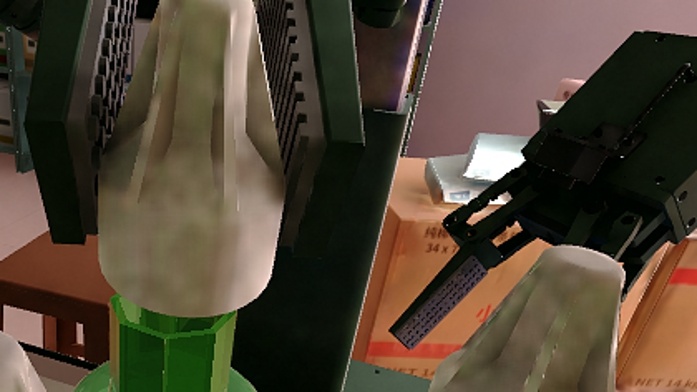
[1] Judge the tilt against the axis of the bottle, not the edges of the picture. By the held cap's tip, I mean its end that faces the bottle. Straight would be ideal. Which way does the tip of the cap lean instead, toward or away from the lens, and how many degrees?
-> Away from the lens, 14°
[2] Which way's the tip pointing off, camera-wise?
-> Away from the camera.
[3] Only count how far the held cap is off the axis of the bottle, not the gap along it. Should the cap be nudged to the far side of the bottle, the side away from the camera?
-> Yes
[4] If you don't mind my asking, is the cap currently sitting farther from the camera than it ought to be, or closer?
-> closer
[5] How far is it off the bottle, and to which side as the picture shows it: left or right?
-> 2 mm to the right
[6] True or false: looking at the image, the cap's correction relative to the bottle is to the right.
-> False
